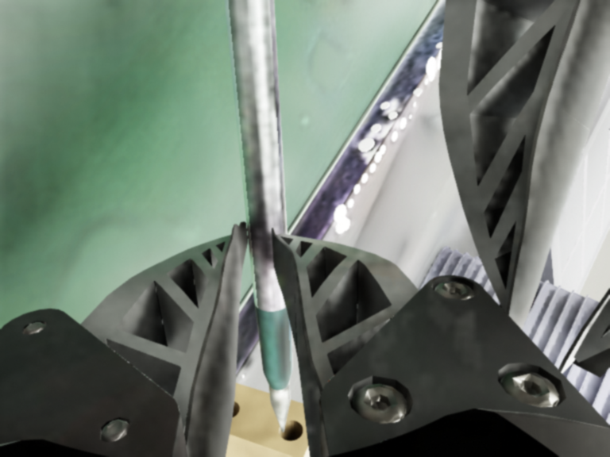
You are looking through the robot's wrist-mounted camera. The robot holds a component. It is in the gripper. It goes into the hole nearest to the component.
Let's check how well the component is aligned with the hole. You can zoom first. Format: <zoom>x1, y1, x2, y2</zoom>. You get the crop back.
<zoom>210, 357, 310, 457</zoom>
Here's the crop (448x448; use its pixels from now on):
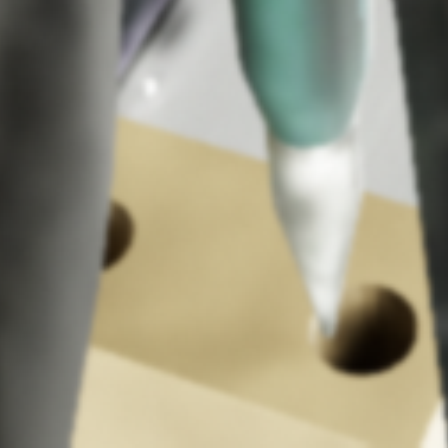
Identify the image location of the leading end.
(327, 331)
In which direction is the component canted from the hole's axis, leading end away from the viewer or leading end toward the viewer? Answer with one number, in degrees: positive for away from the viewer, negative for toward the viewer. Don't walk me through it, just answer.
-1
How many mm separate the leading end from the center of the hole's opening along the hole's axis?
2.0 mm
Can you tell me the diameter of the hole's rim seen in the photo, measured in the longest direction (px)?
108 px
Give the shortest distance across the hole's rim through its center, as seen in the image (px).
91 px
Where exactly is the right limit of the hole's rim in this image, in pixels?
(418, 324)
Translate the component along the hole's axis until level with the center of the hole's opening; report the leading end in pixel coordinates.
(328, 350)
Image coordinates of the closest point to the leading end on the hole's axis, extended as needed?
(363, 310)
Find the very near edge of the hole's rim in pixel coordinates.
(366, 376)
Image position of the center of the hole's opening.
(363, 328)
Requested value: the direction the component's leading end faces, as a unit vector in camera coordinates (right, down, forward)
[0.03, 0.90, 0.43]
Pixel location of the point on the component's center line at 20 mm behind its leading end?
(312, 138)
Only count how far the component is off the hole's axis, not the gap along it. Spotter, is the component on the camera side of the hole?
Yes
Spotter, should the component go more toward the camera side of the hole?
No
